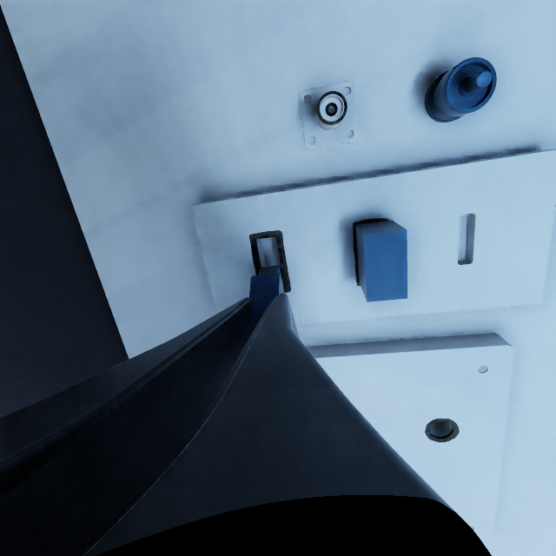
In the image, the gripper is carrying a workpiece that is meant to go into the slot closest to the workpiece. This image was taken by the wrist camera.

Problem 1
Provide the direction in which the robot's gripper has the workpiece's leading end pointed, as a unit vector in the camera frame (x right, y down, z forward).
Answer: [0.09, -0.41, 0.91]
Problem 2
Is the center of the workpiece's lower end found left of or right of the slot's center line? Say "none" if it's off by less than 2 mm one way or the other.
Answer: Right
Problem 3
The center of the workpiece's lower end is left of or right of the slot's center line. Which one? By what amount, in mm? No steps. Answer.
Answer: Right, 4.7 mm
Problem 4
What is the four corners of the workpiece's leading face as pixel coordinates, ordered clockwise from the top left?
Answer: [261, 267], [278, 265], [287, 310], [270, 312]
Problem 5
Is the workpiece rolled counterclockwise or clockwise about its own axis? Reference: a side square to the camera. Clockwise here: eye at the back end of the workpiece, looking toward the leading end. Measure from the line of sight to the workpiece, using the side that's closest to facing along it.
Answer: Counterclockwise
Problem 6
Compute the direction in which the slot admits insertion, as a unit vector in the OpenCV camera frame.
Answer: [0.11, -0.34, 0.93]
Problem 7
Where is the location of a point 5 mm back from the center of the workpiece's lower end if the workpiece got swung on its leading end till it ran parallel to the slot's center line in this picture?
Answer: [273, 294]
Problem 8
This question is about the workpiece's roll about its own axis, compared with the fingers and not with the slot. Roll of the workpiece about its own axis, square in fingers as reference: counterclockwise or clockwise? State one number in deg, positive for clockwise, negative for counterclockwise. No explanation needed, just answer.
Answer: 0
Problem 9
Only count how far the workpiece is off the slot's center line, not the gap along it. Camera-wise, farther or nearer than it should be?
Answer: Farther
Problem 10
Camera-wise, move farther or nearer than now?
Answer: Nearer
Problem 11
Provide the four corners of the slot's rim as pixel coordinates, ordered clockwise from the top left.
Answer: [255, 239], [276, 236], [284, 287], [264, 289]
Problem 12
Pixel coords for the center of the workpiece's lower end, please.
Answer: [274, 289]
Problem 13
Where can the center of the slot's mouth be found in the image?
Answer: [270, 263]
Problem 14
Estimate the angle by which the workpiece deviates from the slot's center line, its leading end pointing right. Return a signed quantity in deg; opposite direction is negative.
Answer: -2
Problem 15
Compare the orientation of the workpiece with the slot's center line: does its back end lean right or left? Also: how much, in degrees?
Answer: Right, 2°
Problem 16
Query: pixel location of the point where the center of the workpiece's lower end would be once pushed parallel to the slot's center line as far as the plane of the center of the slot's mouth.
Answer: [275, 286]
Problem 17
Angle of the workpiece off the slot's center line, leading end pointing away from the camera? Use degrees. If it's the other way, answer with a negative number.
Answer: -4
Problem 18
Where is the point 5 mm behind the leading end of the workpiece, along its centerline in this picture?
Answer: [273, 295]
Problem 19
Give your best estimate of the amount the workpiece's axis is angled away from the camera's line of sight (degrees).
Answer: 27°
